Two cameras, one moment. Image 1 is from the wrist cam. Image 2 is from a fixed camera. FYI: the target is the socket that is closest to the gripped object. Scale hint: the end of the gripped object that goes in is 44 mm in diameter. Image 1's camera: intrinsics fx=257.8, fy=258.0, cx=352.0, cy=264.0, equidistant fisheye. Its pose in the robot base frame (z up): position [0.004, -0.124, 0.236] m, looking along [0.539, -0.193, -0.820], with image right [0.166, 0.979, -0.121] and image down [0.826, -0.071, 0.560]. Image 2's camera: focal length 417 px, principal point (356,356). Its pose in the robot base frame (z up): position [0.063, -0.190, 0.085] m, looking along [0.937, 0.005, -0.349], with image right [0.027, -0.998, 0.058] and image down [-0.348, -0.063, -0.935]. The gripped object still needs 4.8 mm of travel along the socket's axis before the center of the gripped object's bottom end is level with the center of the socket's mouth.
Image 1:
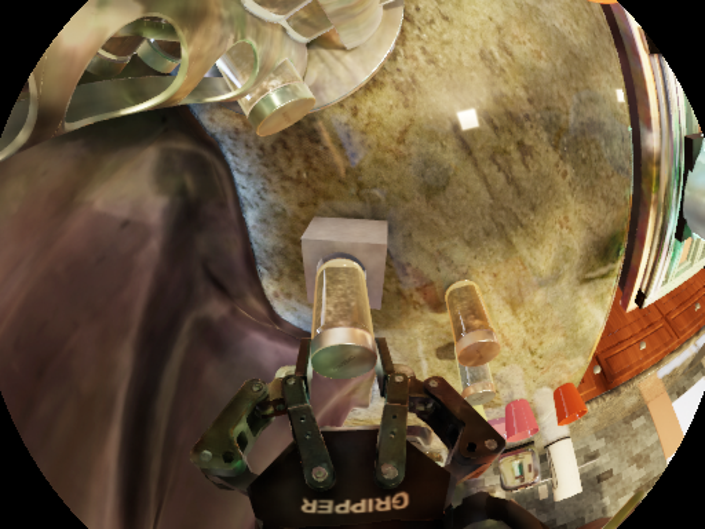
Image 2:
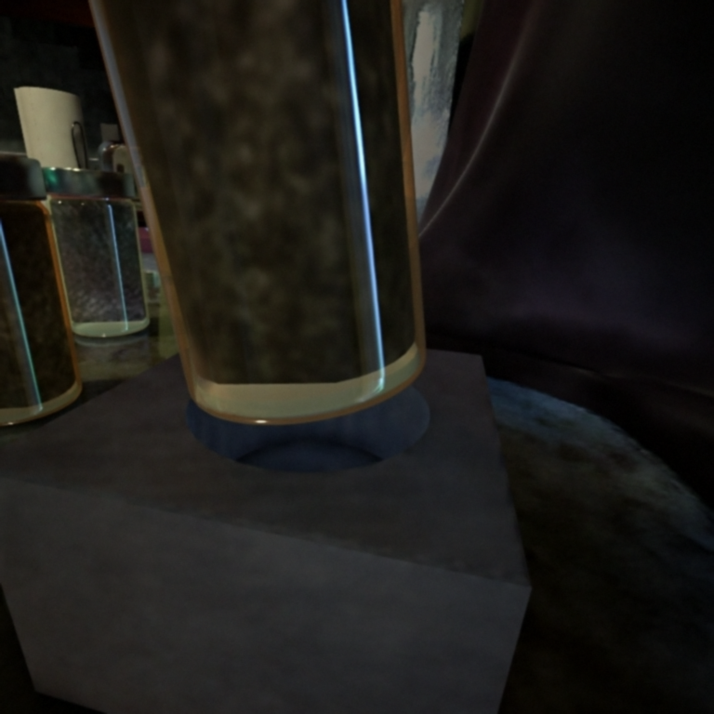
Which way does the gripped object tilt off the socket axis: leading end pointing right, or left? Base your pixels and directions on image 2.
Right

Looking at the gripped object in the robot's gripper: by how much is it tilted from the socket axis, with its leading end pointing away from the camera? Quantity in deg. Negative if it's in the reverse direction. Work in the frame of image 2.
-4
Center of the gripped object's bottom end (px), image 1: (340,277)
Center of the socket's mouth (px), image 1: (341,273)
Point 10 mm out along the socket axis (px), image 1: (339,280)
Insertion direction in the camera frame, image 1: [0.12, -0.56, 0.82]
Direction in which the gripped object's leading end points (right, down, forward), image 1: [-0.06, -0.57, 0.82]
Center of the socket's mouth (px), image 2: (311,400)
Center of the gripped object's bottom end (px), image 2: (312,377)
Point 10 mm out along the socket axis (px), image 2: (312,353)
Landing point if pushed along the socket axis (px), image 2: (312,400)
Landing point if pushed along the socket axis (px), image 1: (341,274)
